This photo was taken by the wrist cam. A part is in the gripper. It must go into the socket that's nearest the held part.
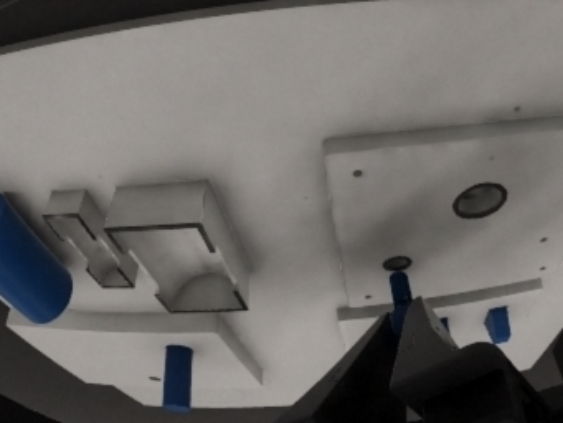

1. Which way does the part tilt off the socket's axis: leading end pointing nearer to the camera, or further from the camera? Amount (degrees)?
Further, 12°
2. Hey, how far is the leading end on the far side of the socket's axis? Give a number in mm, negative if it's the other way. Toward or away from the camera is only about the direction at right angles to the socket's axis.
5
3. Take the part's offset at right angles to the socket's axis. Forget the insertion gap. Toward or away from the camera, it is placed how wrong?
Too far away from the camera
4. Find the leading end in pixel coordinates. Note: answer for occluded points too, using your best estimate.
[398, 277]
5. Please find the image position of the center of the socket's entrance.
[397, 263]
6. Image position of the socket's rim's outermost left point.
[387, 265]
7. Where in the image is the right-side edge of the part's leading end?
[407, 275]
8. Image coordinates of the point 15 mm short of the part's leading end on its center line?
[403, 303]
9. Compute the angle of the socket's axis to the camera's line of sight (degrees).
60°
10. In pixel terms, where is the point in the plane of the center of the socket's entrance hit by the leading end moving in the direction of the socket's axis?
[396, 270]
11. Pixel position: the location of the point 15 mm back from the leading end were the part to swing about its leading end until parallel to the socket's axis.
[403, 307]
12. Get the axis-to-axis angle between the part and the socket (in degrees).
12°
